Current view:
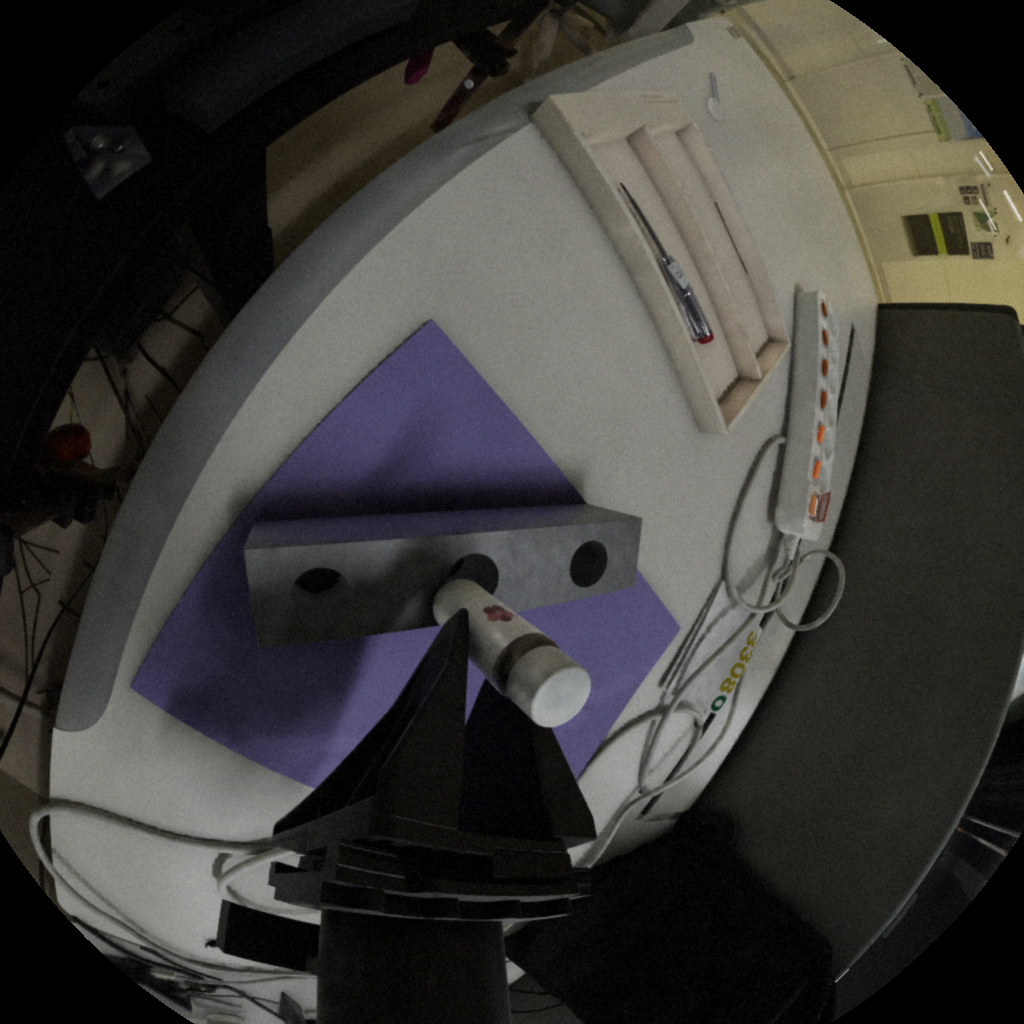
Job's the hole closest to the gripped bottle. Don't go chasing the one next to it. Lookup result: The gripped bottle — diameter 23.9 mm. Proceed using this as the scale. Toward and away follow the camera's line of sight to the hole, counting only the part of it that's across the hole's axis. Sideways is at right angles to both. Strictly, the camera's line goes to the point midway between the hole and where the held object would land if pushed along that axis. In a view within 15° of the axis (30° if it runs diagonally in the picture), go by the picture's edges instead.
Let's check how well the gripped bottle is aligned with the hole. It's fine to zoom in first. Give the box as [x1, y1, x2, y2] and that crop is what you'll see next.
[360, 480, 590, 710]
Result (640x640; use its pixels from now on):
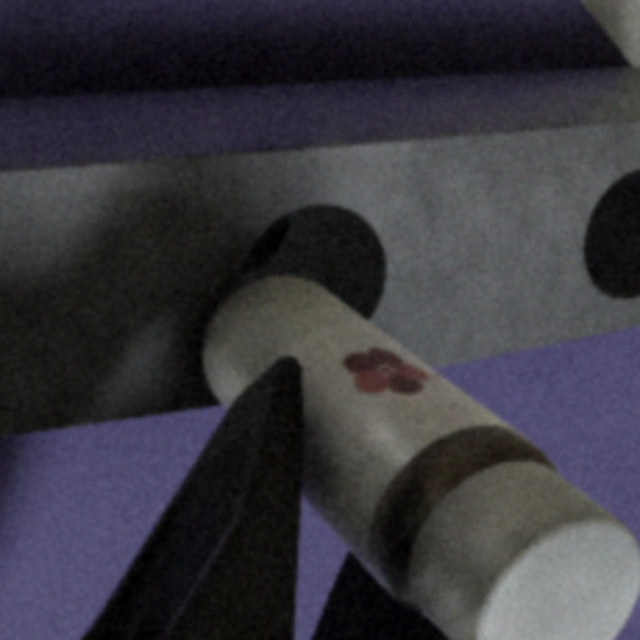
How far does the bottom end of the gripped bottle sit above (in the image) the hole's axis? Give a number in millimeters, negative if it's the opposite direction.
-12
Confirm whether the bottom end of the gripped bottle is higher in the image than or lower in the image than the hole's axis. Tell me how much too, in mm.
lower, 12 mm
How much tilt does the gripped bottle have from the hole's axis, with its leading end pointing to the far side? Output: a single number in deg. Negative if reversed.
0
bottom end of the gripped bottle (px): (270,343)
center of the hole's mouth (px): (314,281)
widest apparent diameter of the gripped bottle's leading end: 149 px
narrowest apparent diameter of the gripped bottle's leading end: 128 px
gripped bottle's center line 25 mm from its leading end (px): (339,408)
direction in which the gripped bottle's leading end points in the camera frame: [-0.49, -0.17, 0.86]
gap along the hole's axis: 1 mm
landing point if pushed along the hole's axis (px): (269,341)
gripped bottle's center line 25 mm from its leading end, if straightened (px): (339,409)
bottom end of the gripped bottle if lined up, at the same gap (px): (316,283)
